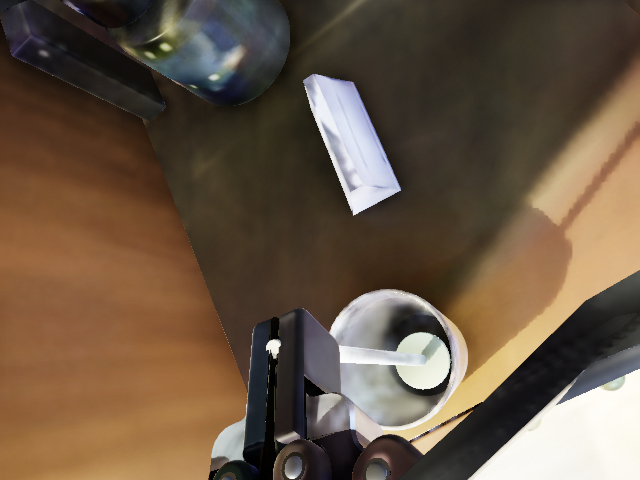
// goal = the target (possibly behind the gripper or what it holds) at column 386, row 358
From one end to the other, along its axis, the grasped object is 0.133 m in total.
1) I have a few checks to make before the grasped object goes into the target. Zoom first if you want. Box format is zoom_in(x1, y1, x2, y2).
zoom_in(280, 150, 610, 480)
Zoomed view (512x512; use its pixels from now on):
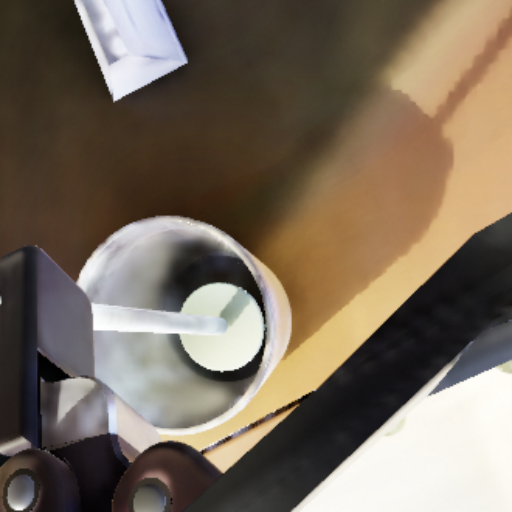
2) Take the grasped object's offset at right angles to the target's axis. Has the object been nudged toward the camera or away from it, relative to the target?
Toward it
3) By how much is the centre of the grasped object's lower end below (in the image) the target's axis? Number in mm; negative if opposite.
3
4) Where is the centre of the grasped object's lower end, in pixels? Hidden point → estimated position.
[221, 326]
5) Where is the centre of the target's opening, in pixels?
[165, 322]
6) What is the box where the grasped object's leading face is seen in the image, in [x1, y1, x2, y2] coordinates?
[180, 282, 264, 370]
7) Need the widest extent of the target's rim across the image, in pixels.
207
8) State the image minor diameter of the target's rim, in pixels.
189
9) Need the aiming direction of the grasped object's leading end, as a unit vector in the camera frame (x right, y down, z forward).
[0.45, 0.21, 0.87]
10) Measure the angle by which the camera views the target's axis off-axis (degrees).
20
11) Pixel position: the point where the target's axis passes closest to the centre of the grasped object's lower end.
[161, 323]
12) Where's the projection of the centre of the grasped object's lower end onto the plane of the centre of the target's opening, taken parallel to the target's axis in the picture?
[224, 325]
